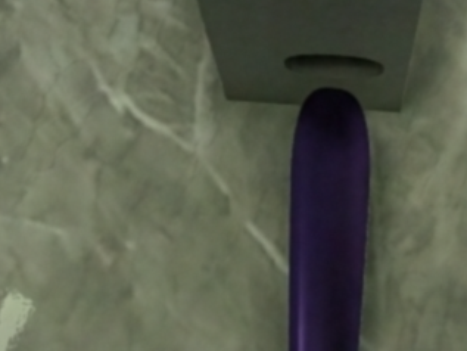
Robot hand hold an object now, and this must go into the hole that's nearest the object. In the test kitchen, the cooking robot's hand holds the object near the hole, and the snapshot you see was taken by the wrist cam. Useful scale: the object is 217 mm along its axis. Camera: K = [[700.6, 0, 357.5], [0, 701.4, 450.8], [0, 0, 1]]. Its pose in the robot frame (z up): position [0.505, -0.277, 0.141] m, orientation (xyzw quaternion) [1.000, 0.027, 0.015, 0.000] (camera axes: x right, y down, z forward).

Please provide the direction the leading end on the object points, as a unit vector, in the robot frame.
[-0.01, 1.00, -0.03]

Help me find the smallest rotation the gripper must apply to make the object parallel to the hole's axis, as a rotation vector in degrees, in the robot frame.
[2, 0, -1]

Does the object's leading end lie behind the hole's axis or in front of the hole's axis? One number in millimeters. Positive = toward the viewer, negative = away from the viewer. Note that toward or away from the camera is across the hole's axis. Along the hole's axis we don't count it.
+4.5

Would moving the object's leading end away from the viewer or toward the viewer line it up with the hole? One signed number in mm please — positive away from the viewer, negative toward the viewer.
+4.5

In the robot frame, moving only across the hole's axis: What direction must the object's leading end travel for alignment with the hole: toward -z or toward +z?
-z

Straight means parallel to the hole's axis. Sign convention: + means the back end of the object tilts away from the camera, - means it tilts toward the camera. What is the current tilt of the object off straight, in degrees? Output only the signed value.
-2

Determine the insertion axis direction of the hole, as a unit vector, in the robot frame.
[0.00, 1.00, 0.00]
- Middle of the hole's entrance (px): [334, 66]
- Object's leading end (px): [332, 89]
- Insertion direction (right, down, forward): [0.05, -1.00, 0.00]
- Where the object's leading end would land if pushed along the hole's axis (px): [334, 55]
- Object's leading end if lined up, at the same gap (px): [332, 99]
